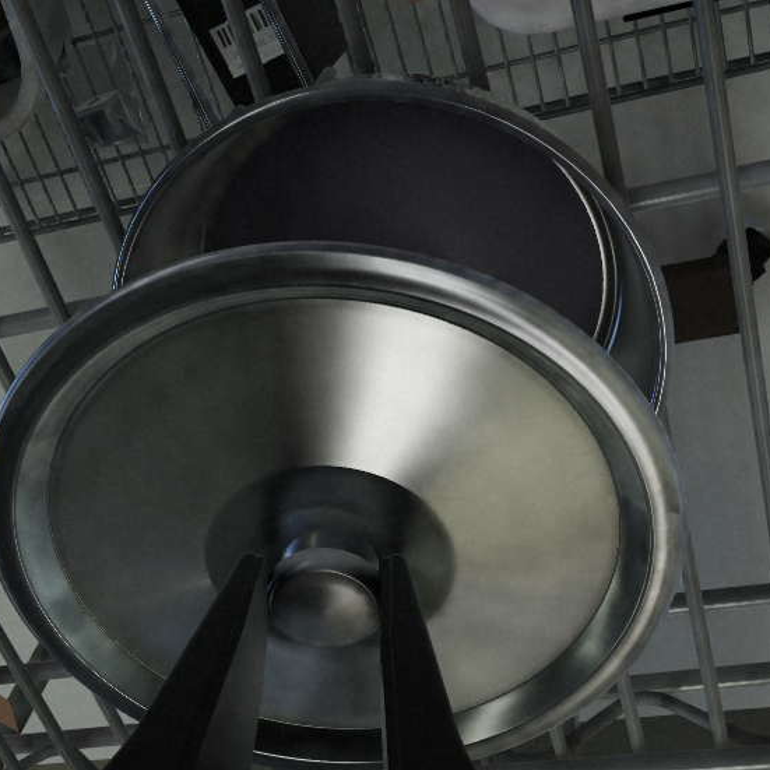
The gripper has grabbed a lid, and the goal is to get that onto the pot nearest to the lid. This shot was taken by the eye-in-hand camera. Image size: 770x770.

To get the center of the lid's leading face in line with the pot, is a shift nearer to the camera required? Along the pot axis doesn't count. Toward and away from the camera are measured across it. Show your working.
Leading end at x=333, y=538, pot at x=382, y=362
Gap along the axis ≈ 35.7 mm
Pushed straight on, it lands at x=369, y=402
Its miss has a component of 41.7 px further from the camera
Scale that way ≈ 4.77 px/mm
Offset = 41.7 / 4.77 = 8.7 mm
Final answer: Yes

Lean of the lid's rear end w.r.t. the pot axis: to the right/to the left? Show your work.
Leading end at x=333, y=538
10 mm back along its center line: x=326, y=591
If it were straight, that would be at x=319, y=588
The difference has a component of 7.3 px to the right
At about 7.35 px/mm, that's 7.3 / 7.35 = 1.0 mm
Its rear end leans asin(1.0 / 10) = 6° that way, so its leading end points to the left
Final answer: Right

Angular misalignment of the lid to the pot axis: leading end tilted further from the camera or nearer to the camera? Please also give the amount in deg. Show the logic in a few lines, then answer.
If it were straight, the lid would be seen about 43° from end-on
It's seen about 44° from end-on
Its rear end leans 44 - 43 = 1° further from the camera, so its leading end points nearer to the camera
Final answer: Nearer, 1 degree

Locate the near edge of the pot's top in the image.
x=453, y=91

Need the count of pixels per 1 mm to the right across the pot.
5.8

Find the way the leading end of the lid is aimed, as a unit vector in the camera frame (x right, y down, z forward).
[0.04, -0.48, 0.87]
